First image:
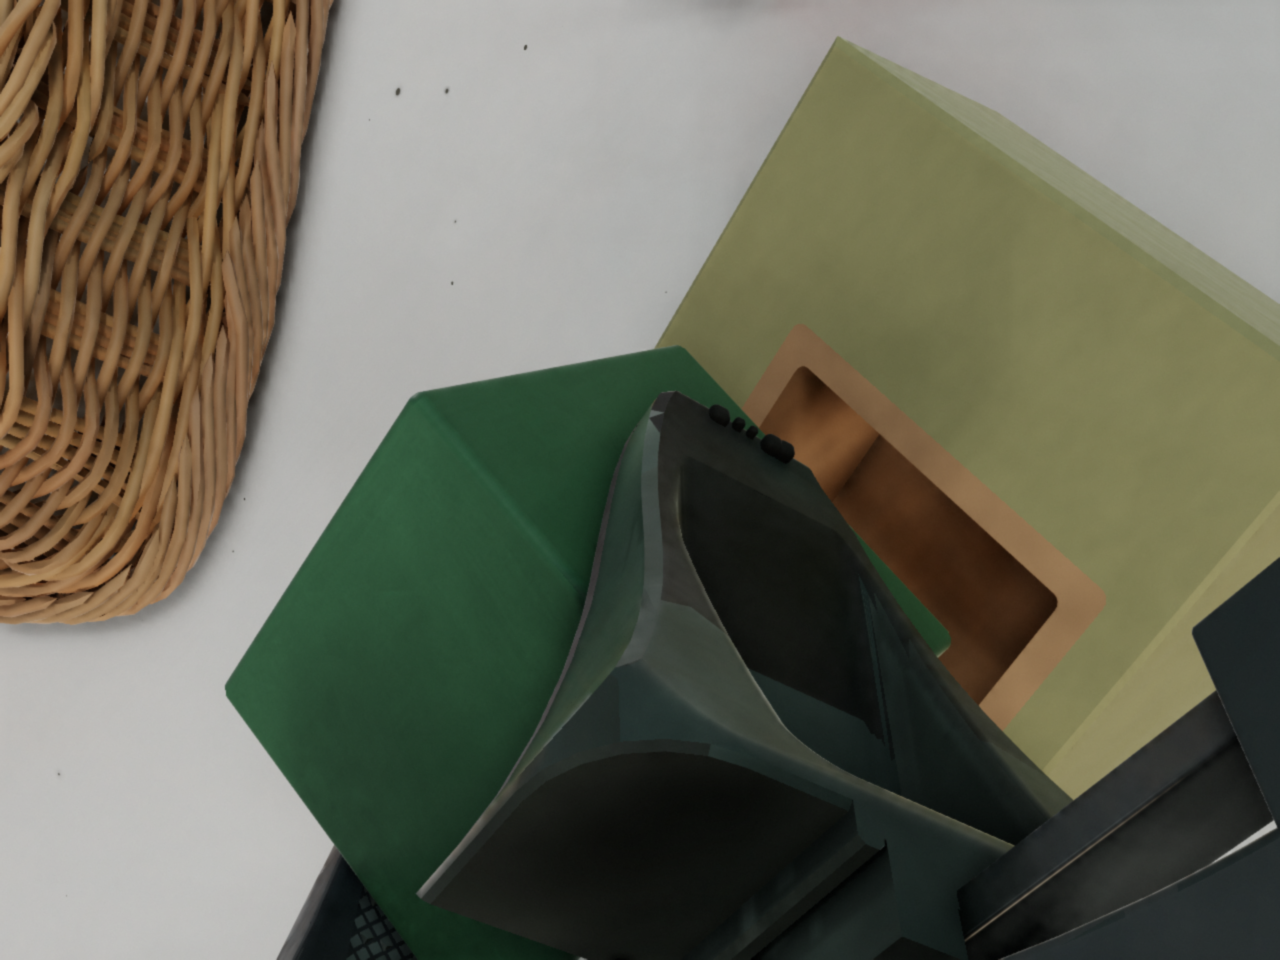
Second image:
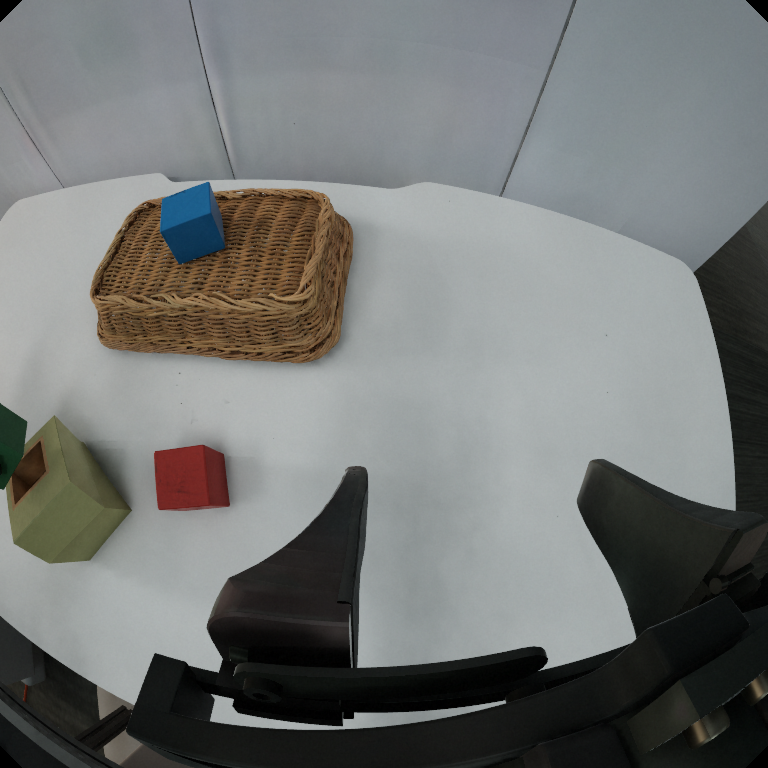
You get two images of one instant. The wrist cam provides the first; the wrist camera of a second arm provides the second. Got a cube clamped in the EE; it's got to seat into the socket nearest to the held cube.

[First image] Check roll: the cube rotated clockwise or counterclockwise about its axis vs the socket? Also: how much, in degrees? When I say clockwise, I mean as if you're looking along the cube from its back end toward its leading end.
clockwise, 10 degrees

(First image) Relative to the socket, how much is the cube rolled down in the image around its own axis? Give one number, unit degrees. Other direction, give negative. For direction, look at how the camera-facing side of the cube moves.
10

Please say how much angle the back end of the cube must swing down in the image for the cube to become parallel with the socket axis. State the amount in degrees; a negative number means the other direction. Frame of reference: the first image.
-14

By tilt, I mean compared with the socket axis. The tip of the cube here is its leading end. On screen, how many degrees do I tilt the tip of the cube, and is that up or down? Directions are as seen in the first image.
14°, down

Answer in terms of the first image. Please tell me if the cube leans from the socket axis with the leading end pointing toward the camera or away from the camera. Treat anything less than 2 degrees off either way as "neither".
away

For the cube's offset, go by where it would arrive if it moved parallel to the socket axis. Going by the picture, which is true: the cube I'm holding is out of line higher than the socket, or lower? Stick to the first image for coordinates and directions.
higher

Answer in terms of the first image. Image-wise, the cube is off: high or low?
High

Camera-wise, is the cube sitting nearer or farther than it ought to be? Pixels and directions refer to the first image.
farther

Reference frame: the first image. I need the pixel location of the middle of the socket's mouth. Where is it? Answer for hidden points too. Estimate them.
[818, 617]

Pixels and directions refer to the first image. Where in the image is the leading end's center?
[700, 609]

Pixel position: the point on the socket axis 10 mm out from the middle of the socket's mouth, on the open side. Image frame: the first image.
[774, 619]

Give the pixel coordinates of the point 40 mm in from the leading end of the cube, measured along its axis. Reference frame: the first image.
[502, 708]

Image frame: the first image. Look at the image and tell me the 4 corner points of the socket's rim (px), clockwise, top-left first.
[802, 360], [1061, 601], [835, 884], [629, 629]

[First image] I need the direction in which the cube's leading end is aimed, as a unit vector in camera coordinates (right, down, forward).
[0.56, -0.18, 0.81]

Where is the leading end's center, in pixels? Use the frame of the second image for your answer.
[15, 455]

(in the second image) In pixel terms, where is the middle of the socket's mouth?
[27, 471]

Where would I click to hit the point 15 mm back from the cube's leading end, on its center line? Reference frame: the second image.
[2, 447]

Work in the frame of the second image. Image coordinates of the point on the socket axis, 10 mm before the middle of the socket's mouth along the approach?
[20, 465]

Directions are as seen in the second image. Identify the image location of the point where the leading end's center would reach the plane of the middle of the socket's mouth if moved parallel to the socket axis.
[29, 468]

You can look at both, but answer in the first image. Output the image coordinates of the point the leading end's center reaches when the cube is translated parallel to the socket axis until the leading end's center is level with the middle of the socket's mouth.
[795, 606]
